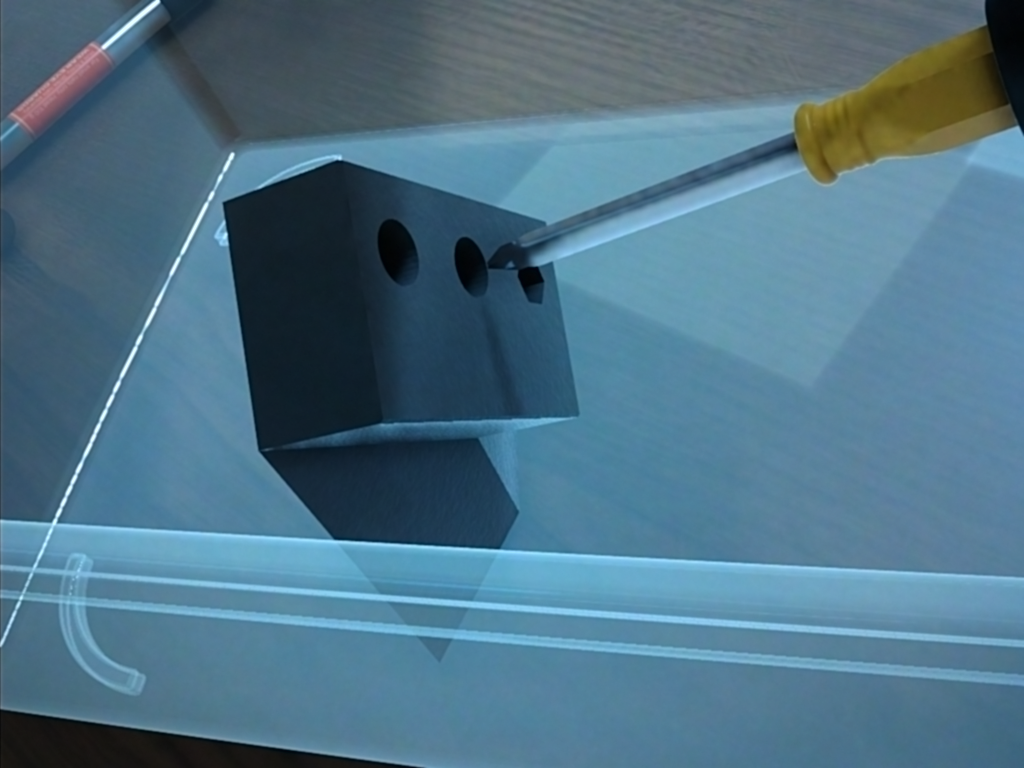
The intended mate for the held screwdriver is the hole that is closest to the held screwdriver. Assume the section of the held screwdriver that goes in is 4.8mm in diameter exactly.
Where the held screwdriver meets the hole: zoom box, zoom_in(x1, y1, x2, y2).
zoom_in(410, 140, 710, 440)
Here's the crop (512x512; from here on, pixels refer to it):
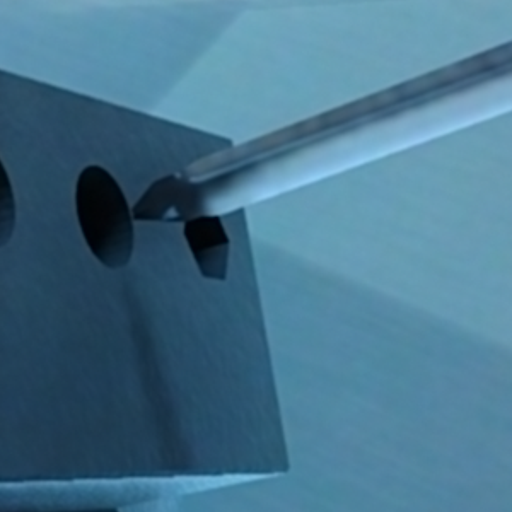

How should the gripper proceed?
Swing the held screwdriver's rear end 4° toward the bottom of the picture and 4° to the far side, pivoting on its leading end. Then push it straight in.
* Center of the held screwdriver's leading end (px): [134, 214]
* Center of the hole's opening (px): [105, 217]
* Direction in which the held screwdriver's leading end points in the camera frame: [-0.81, 0.24, 0.53]
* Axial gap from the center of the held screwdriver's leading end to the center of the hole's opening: 3.0 mm
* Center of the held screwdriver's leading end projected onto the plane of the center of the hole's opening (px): [105, 223]
